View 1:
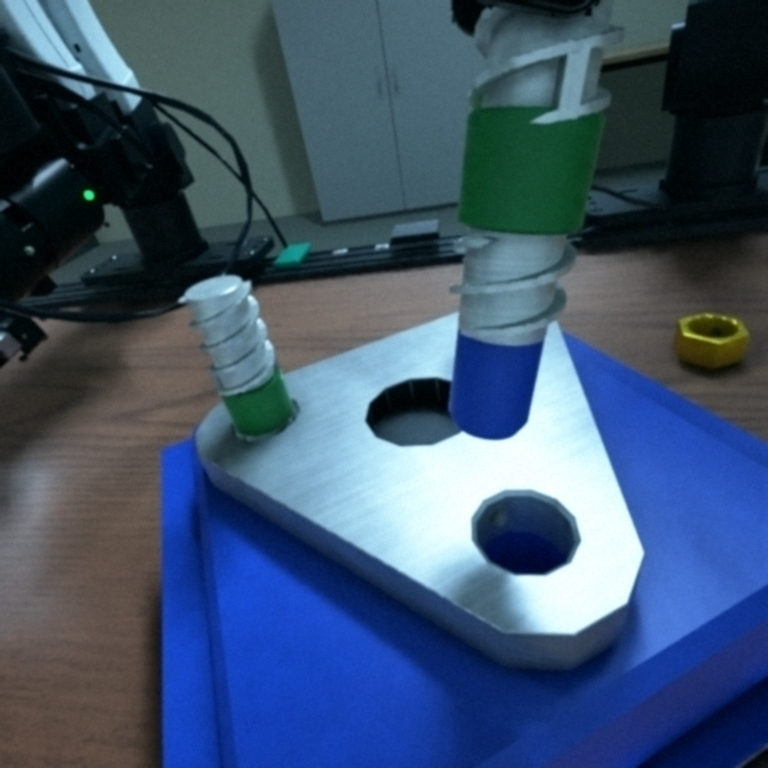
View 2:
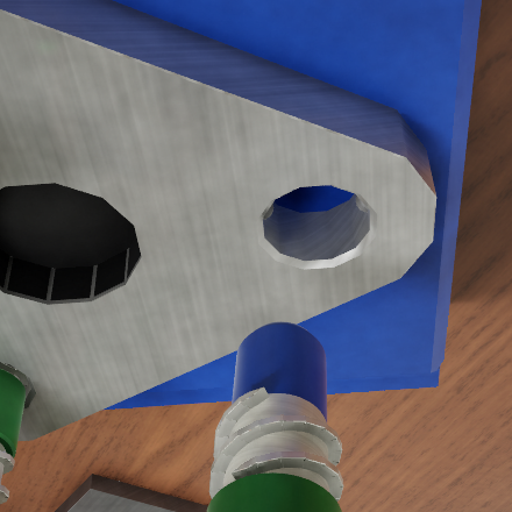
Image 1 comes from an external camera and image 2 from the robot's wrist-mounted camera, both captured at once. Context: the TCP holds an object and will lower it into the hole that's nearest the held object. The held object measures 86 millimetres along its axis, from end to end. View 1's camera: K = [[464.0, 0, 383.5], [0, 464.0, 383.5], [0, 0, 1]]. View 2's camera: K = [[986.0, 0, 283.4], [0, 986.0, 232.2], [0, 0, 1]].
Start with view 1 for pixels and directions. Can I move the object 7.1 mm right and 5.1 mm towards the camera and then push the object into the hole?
No. Swing the object's tail end 10° left and 10° towards the camera, pivoting on its leading end. Then make that move, and push it straight in.
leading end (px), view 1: [486, 424]
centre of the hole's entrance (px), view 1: [523, 528]
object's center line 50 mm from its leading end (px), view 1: [529, 149]
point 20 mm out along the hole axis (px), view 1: [524, 464]
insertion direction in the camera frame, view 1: [0.17, 0.81, 0.56]
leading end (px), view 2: [281, 349]
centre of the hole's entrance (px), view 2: [317, 228]
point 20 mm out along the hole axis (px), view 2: [324, 308]
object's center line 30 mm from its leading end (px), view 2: [276, 474]
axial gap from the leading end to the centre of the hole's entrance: 26.2 mm
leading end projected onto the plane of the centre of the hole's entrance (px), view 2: [276, 242]
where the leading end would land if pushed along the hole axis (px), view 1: [491, 509]
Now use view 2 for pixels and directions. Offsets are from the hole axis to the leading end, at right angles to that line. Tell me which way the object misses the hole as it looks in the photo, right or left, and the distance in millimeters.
Left, 8.2 millimeters
